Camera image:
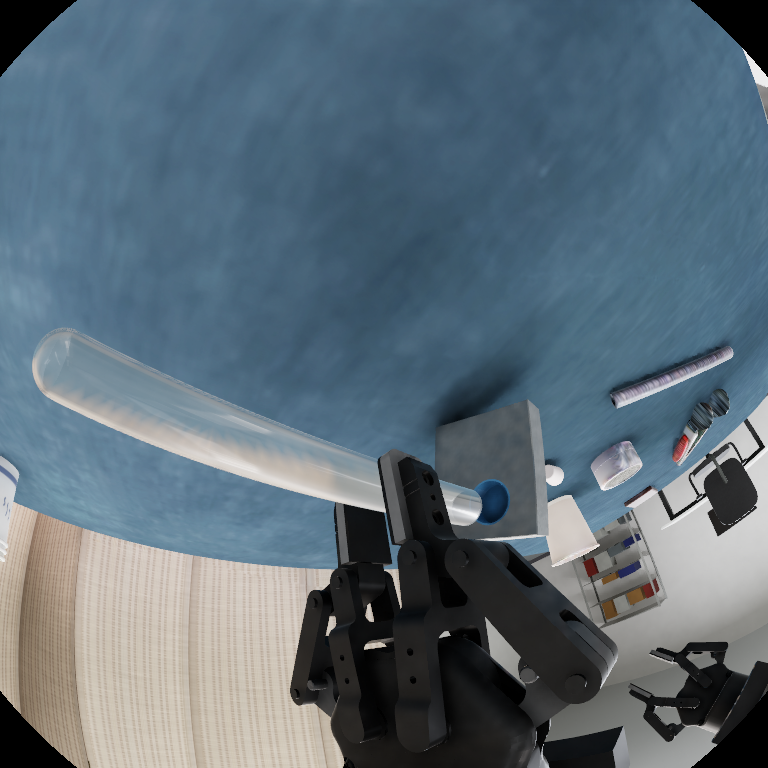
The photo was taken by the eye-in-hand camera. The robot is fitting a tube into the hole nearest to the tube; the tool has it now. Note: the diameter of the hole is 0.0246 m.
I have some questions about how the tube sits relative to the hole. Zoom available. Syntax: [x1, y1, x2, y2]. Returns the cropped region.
[430, 440, 530, 540]
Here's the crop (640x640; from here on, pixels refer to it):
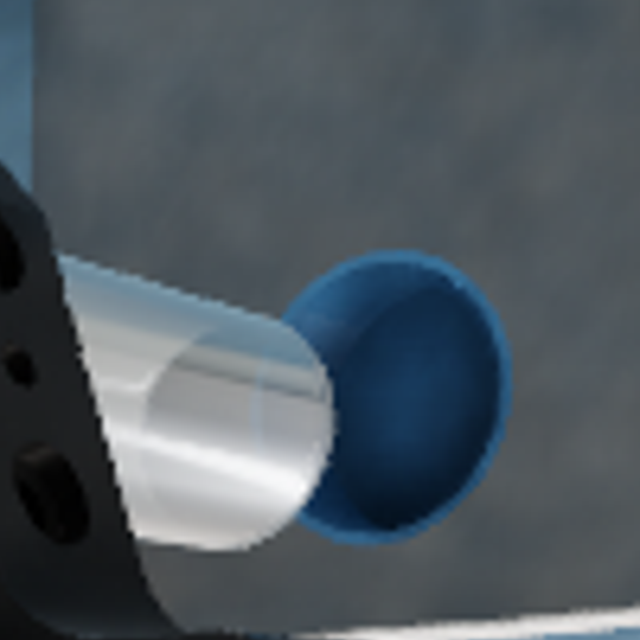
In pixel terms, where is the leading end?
(232, 432)
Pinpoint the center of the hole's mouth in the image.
(377, 396)
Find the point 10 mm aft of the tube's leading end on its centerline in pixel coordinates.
(168, 417)
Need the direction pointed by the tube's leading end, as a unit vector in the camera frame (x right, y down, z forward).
[0.71, 0.39, 0.58]
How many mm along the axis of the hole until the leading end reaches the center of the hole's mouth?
8.8 mm
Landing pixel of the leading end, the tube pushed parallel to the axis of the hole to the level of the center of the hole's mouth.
(284, 443)
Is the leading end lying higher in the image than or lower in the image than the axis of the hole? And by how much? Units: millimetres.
Lower, 6.0 mm
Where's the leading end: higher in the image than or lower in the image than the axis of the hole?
Lower
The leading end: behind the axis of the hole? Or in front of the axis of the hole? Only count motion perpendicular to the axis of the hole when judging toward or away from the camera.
Behind
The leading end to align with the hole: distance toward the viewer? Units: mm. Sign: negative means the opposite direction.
8.3
